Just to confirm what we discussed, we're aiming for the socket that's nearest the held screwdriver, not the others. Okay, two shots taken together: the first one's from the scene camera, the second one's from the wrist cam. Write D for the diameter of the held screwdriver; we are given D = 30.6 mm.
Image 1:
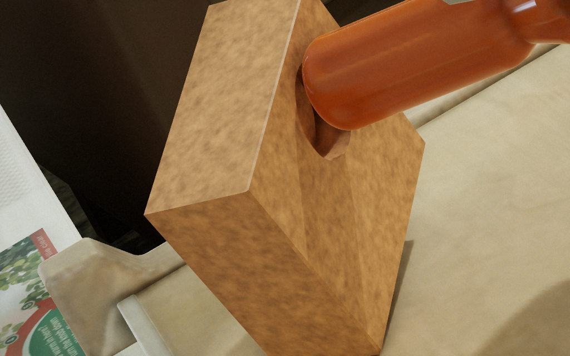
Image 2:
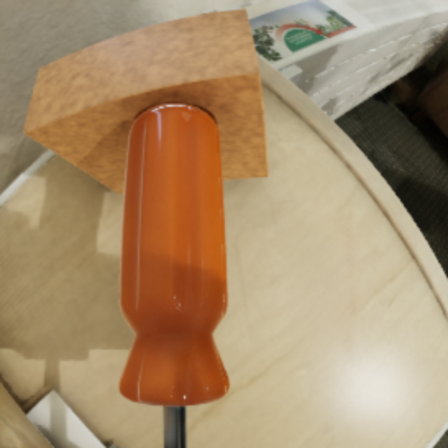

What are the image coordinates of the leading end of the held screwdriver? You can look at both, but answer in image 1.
x=326, y=87

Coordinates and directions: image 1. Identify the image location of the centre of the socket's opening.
x=323, y=108

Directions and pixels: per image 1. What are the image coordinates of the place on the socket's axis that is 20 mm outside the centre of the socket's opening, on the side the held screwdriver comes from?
x=380, y=94

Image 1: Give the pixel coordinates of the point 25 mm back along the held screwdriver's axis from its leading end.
x=393, y=60

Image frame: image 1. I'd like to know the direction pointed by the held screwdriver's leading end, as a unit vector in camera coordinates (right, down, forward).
[-0.77, 0.30, 0.56]

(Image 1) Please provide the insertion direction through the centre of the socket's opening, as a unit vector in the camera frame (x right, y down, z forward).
[-0.84, 0.19, 0.51]

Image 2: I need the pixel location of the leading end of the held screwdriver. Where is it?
x=174, y=127

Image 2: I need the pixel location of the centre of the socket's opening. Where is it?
x=174, y=127

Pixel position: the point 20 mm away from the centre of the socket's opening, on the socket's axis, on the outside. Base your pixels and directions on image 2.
x=174, y=173

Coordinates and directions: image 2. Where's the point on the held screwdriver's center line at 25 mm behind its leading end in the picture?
x=173, y=186

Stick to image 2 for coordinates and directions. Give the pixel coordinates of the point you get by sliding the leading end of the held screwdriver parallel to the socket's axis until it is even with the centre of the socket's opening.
x=174, y=118

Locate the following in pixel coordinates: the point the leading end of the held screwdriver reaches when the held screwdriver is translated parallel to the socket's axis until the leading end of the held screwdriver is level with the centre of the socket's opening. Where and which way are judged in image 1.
x=314, y=90

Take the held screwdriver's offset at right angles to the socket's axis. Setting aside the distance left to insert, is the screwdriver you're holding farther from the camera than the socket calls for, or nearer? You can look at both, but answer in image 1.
Nearer

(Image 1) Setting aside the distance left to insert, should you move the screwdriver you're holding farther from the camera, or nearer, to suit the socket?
Farther

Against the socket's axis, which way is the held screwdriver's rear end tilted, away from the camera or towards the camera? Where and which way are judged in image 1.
Towards

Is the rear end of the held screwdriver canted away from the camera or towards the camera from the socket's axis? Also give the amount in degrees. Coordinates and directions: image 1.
3.8° towards

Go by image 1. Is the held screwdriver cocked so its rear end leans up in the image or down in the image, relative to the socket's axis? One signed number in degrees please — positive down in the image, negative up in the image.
-6.8

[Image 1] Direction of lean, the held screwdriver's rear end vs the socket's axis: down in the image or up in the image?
Up

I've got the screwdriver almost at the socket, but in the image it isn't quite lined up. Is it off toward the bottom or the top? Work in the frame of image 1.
top

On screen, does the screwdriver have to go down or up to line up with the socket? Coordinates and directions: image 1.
Down
